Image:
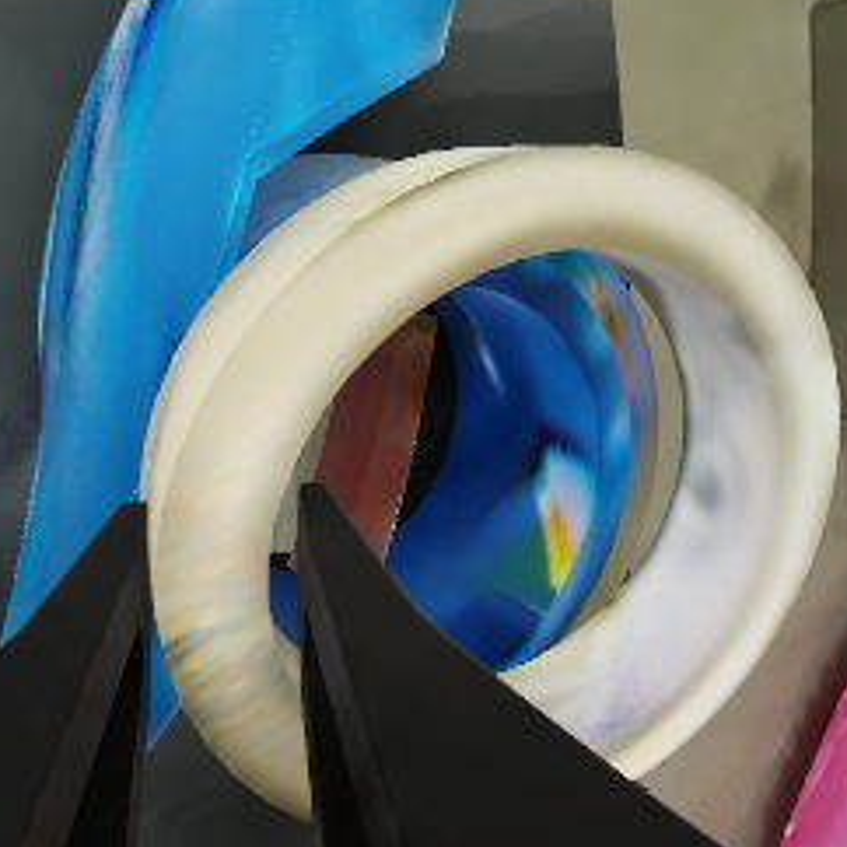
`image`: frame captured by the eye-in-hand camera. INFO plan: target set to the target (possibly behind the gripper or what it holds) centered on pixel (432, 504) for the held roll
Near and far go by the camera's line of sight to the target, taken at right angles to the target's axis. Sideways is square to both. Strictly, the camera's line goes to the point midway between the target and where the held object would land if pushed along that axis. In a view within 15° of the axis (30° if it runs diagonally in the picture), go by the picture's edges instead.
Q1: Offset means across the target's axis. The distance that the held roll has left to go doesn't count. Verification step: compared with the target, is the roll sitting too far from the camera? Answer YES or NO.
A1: NO
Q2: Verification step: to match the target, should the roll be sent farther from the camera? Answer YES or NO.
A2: YES
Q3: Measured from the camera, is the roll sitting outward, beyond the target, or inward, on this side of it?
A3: Inward
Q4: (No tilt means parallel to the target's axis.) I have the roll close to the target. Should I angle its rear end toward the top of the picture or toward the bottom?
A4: Top
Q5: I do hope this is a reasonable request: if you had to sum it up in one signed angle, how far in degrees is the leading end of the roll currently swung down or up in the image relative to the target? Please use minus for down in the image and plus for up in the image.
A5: +4°
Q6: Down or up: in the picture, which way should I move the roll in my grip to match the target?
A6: down
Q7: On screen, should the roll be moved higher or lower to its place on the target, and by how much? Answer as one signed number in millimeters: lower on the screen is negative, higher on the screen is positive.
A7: -8 mm
